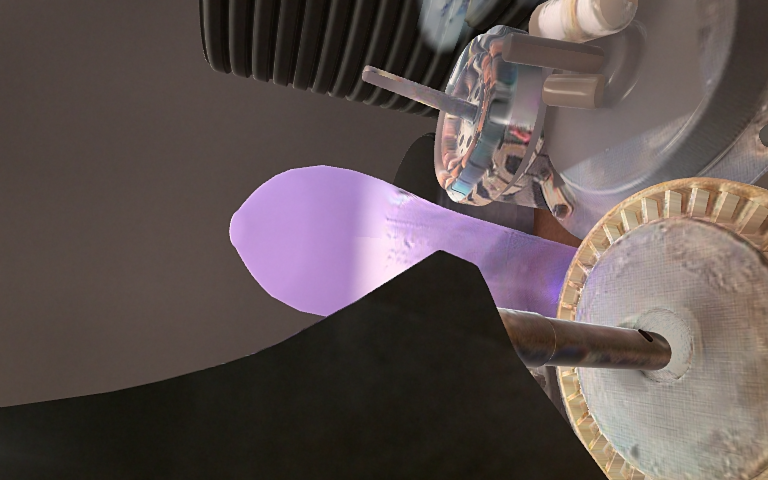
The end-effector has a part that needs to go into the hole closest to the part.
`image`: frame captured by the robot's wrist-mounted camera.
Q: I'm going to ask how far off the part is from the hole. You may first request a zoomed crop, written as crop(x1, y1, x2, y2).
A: crop(540, 220, 760, 440)
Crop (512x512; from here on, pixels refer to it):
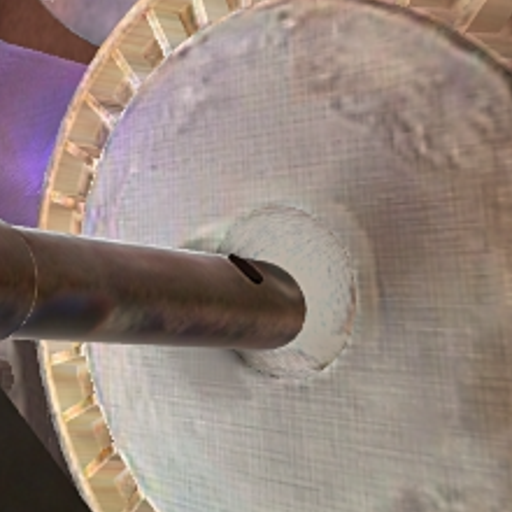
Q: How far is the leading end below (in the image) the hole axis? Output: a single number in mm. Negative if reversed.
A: 2.5
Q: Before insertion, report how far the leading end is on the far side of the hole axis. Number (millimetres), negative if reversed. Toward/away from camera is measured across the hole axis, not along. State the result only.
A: -1.7
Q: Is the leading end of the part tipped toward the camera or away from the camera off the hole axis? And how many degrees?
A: Away, 19°
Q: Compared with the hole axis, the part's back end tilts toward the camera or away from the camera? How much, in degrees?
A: Toward, 19°
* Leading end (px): [259, 304]
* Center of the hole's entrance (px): [278, 290]
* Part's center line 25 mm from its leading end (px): [174, 296]
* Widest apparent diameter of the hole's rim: 175 px
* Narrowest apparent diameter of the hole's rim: 143 px
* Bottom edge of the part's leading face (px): [260, 350]
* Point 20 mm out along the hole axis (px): [176, 280]
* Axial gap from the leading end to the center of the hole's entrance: 5.5 mm
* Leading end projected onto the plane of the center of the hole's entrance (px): [287, 307]
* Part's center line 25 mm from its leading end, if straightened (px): [127, 292]
